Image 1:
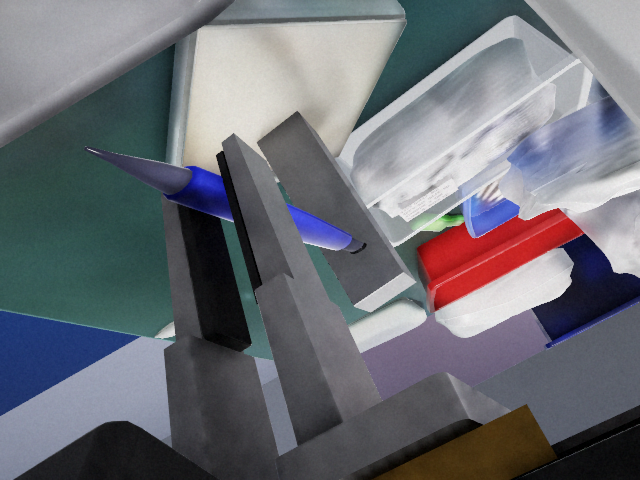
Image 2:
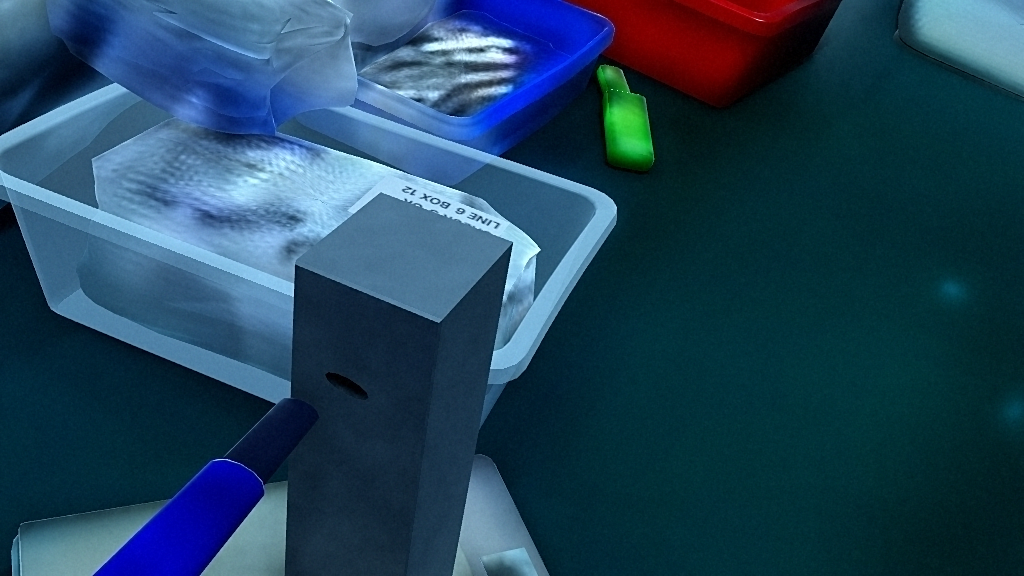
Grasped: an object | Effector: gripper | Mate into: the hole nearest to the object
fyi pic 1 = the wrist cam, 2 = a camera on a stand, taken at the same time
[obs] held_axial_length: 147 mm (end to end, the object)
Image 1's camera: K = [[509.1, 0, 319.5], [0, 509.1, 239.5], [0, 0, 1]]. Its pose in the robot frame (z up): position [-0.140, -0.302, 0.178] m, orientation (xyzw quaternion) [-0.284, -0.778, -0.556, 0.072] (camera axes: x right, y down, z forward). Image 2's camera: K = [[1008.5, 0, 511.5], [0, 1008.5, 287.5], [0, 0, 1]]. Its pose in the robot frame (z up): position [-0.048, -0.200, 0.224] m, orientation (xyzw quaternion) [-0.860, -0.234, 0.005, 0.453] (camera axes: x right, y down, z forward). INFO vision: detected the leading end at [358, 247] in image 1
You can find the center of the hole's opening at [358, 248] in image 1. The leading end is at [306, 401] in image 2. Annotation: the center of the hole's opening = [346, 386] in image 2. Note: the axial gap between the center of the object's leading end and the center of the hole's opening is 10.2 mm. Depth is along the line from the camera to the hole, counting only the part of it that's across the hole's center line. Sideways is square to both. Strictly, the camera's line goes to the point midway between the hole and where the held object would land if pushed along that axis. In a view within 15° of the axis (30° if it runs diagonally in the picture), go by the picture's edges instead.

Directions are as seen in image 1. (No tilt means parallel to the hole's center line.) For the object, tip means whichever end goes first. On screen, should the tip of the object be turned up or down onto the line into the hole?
down
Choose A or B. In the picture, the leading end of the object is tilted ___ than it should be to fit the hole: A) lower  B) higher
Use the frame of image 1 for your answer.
B
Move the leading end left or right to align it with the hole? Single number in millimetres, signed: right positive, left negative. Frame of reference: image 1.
-3.1
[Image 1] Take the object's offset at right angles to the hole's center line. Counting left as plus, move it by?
3.1 mm
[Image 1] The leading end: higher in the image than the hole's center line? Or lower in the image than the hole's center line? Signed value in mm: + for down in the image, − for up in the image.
2.1
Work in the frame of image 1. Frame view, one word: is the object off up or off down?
down
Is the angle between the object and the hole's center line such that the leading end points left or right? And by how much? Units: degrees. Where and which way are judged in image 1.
Right, 2°
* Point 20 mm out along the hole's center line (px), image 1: [344, 238]
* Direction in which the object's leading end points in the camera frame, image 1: [0.39, 0.13, 0.91]
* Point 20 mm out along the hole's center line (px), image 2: [279, 456]
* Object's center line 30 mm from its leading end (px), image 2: [198, 520]
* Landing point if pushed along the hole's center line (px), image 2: [340, 368]
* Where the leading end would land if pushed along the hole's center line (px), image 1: [364, 252]
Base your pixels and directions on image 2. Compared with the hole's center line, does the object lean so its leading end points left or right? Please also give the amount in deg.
Left, 2°
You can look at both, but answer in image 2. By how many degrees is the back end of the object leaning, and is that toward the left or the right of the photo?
2°, toward the right.
